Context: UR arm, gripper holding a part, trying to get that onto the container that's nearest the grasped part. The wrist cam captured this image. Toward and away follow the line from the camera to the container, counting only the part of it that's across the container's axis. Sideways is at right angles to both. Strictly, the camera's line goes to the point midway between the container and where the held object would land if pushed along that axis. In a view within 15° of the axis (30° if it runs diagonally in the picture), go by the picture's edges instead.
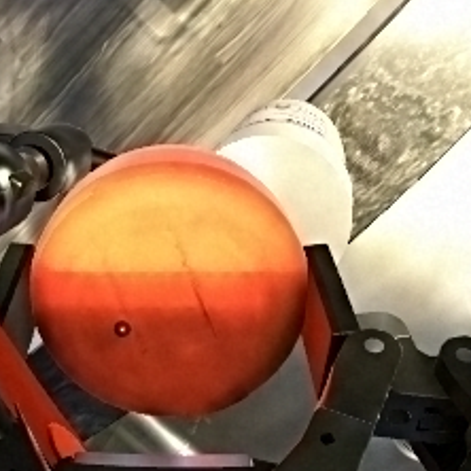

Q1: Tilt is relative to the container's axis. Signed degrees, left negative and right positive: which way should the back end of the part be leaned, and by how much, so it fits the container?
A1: -12°
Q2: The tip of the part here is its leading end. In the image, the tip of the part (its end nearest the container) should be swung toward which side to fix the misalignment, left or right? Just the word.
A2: right
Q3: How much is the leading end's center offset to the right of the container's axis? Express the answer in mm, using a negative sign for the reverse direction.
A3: -23
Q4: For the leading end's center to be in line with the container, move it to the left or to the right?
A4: right
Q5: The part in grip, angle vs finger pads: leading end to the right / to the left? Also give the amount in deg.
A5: 1 degree right
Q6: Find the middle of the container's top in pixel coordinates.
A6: [267, 220]
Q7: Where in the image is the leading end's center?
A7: [171, 262]
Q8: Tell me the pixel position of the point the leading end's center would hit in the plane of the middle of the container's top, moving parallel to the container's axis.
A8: [204, 213]
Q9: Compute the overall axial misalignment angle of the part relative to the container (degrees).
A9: 12
